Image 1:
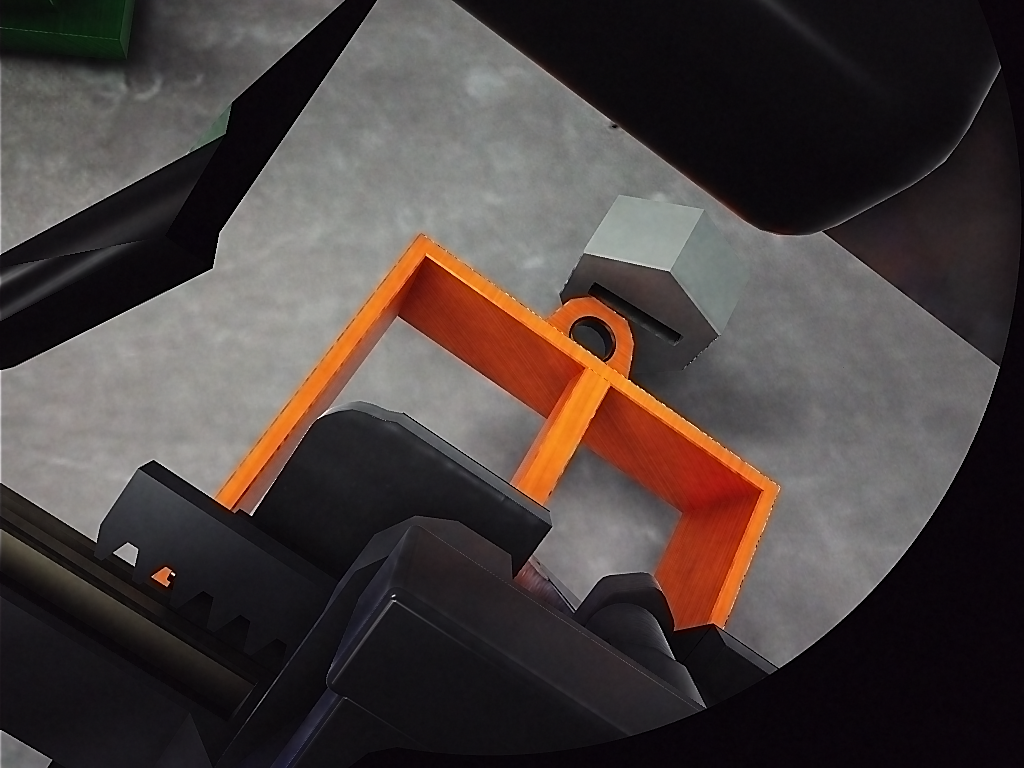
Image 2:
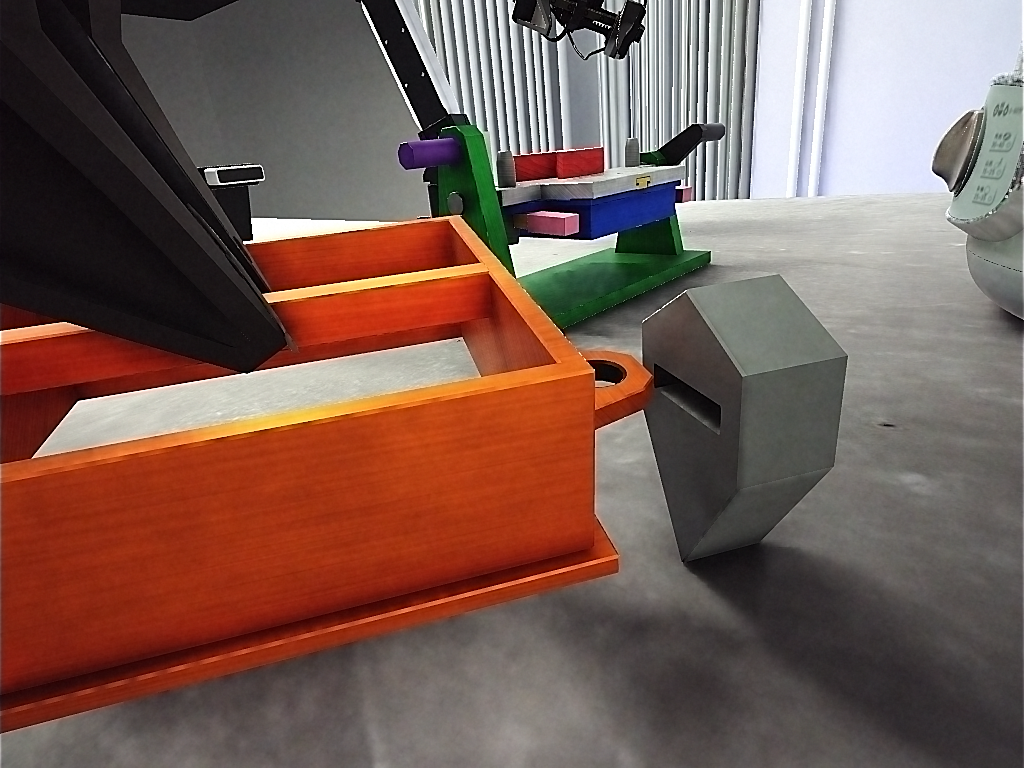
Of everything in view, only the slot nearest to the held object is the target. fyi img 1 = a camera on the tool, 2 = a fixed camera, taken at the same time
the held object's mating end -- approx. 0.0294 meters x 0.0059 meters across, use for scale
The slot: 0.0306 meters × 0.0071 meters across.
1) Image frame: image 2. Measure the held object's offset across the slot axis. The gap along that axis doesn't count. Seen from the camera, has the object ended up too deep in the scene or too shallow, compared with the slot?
Too deep
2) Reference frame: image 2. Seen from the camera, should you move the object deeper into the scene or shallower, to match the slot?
Shallower
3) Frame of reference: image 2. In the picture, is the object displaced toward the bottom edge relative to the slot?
No
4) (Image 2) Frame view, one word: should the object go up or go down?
down
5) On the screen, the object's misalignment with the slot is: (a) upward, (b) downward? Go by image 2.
(a) upward
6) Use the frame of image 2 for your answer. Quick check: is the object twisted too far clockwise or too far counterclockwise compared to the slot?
clockwise
